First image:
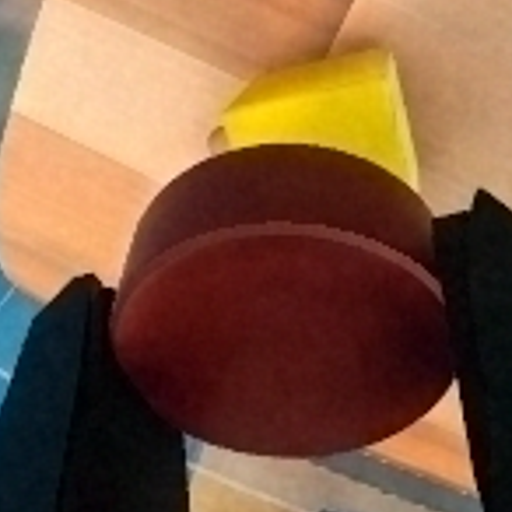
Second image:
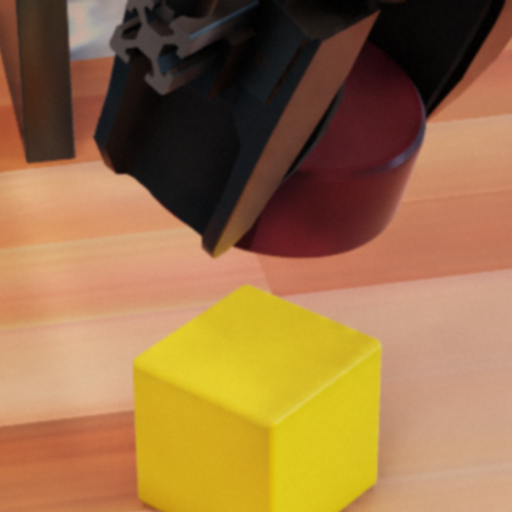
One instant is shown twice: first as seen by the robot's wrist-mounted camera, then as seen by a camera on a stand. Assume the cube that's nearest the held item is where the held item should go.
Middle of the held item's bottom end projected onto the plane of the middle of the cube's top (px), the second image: x=263, y=354
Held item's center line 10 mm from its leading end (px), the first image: x=287, y=326
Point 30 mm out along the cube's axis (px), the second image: x=255, y=186
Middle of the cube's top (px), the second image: x=256, y=348
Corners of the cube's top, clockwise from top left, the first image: x=218, y=111, x=385, y=74, x=419, y=230, x=263, y=258

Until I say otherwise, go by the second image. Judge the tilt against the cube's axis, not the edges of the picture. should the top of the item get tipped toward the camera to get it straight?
no

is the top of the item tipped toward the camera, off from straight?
yes
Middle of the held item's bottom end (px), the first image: x=289, y=271
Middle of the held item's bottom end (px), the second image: x=262, y=172
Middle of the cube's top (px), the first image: x=320, y=171
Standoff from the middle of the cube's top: 33.5 mm
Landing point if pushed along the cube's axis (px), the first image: x=319, y=182

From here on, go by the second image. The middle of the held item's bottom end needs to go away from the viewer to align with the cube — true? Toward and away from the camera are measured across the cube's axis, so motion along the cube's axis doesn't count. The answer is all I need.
Yes
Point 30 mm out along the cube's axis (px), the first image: x=294, y=246
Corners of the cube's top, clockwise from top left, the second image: x=128, y=357, x=244, y=280, x=384, y=339, x=269, y=423

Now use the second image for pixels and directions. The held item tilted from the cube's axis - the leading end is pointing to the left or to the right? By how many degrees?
Left, 14.1°

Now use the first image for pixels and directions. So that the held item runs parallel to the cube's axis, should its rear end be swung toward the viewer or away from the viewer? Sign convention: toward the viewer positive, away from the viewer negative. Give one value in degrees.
12.1

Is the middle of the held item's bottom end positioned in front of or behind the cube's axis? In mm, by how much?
Behind, 2.0 mm

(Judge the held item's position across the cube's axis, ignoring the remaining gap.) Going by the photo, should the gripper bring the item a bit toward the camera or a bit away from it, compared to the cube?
A bit toward the camera, 2.0 mm.
